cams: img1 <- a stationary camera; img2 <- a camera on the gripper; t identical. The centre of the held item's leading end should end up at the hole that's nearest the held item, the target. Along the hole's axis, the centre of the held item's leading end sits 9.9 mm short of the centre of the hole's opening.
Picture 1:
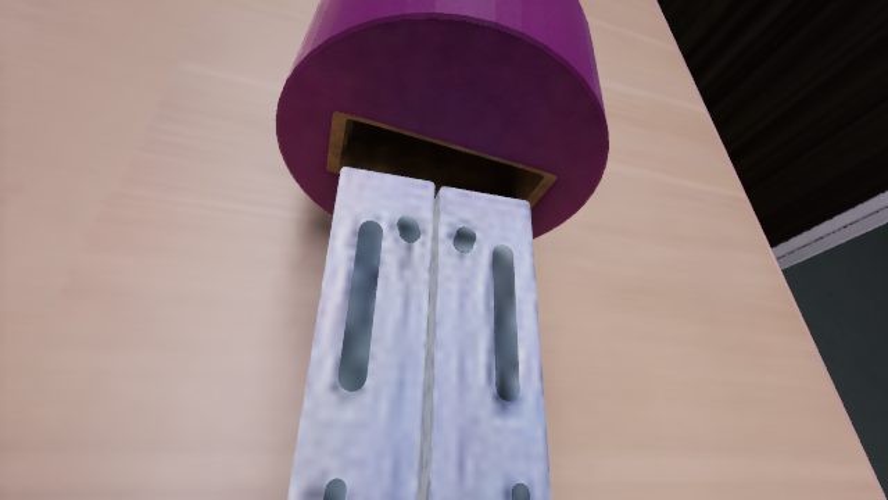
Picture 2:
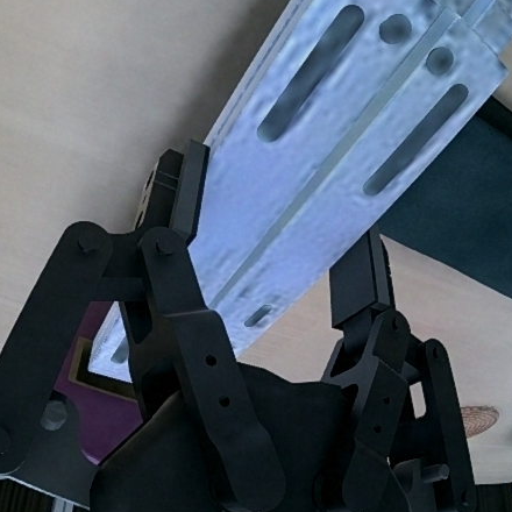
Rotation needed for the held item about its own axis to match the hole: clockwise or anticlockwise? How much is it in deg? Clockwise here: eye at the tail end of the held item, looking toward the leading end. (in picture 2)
clockwise, 1 degree

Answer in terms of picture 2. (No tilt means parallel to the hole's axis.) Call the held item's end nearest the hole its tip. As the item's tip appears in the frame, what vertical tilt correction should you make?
Tip tilted up

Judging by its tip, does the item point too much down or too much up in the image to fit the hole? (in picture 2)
down

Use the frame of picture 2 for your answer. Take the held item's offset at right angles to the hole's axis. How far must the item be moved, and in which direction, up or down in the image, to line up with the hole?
1.8 mm down

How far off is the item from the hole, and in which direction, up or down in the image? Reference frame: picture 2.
1.8 mm up

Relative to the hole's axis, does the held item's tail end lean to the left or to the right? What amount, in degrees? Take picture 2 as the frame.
left, 4 degrees
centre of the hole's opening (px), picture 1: (440, 173)
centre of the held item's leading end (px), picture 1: (433, 198)
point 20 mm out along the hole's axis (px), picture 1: (434, 221)
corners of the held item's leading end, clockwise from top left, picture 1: (342, 162), (530, 200), (505, 227), (337, 197)
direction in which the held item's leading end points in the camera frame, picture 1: [0.03, -0.90, 0.44]
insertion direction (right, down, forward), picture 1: [0.08, -0.85, 0.52]
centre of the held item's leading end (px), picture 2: (142, 370)
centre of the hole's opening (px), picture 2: (134, 378)
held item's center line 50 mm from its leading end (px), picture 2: (176, 328)
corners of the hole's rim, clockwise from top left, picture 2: (84, 340), (187, 375), (183, 413), (75, 380)
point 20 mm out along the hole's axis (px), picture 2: (147, 367)
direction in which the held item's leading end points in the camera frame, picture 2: [-0.47, 0.64, 0.60]
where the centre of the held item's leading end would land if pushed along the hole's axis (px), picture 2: (136, 375)
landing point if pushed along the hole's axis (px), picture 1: (436, 176)
